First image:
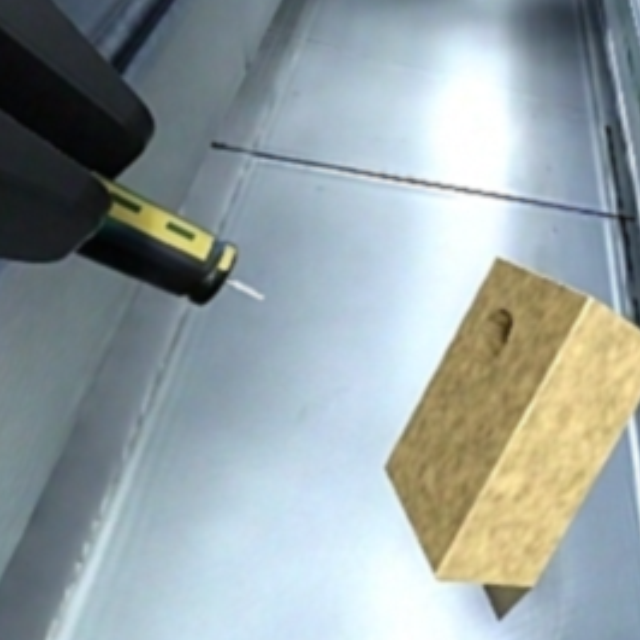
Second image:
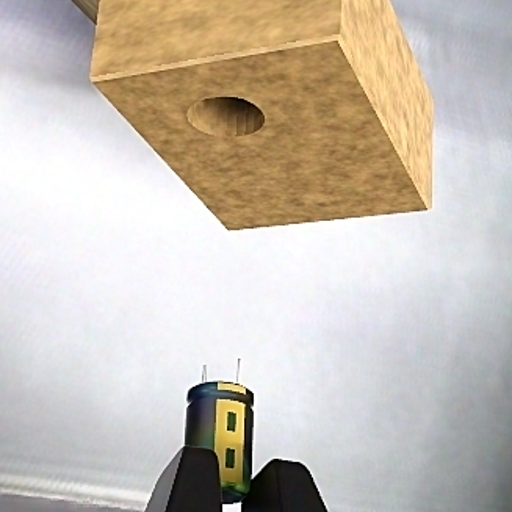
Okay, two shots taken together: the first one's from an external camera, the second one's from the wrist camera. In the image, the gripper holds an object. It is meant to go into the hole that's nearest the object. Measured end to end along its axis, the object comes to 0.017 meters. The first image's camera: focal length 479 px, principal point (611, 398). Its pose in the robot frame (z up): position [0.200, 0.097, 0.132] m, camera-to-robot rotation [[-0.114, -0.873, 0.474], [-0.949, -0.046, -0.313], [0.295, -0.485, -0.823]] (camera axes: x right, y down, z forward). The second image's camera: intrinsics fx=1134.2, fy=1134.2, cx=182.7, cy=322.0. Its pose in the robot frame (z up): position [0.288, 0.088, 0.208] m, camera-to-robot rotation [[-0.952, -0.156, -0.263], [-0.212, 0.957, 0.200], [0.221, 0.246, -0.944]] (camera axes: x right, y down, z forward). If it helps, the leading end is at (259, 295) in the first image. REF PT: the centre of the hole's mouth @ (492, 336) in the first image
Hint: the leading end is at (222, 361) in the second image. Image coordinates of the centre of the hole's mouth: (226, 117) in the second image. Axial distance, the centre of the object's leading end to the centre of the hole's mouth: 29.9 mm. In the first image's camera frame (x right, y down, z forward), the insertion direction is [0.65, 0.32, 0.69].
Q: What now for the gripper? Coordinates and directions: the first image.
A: Swing the object's tail end 4° down in the image and 5° away from the camera, pivoting on its leading end. Move the object 8 mm up in the image and 3 mm toward the camera. Then slide it straight in.
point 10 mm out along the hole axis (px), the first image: (437, 309)
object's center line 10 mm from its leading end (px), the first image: (159, 248)
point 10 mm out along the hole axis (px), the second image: (220, 187)
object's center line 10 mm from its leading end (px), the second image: (218, 437)
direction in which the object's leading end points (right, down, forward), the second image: [0.06, -0.90, 0.43]
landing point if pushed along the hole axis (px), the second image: (239, 150)
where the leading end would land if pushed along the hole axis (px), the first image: (464, 377)
